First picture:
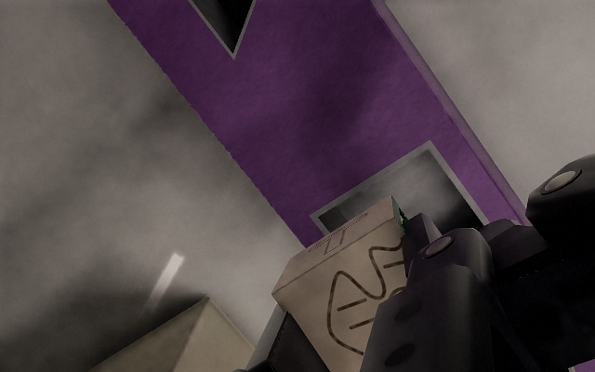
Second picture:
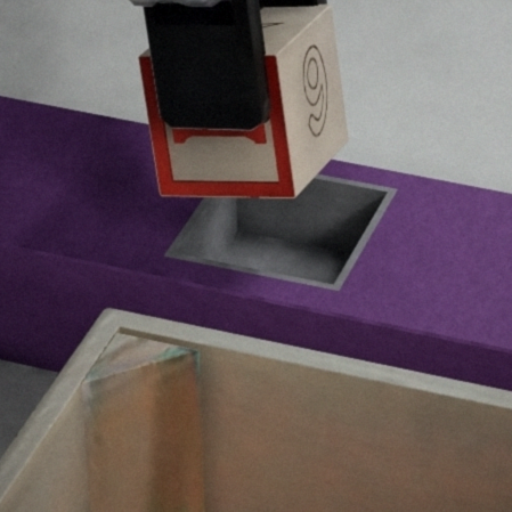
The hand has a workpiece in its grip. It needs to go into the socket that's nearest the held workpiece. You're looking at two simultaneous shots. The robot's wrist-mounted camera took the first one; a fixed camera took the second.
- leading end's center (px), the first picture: (372, 274)
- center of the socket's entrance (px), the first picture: (407, 232)
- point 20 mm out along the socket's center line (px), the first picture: (408, 269)
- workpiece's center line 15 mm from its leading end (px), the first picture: (371, 293)
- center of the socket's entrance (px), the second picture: (283, 221)
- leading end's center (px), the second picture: (255, 168)
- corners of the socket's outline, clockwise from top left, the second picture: (236, 162), (387, 192), (333, 285), (174, 252)
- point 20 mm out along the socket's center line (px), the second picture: (282, 140)
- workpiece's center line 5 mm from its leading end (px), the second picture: (252, 145)
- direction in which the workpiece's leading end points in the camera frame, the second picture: [0.13, 0.92, 0.36]
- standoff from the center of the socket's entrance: 18 mm
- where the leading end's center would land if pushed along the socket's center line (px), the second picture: (256, 242)
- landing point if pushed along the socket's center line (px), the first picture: (375, 240)
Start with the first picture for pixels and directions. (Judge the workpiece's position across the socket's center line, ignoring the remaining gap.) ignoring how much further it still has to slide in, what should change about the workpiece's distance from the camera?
make it closer
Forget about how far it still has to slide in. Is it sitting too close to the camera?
No
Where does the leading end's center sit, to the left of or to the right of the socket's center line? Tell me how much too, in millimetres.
left, 9 mm
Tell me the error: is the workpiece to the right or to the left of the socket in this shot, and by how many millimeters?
To the left, 9 millimeters
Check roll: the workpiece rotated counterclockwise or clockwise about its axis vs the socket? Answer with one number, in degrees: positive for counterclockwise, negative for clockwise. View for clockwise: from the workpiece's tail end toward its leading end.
-1
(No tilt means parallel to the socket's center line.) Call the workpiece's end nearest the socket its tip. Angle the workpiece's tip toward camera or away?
toward
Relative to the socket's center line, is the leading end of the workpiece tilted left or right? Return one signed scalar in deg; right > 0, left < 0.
-1
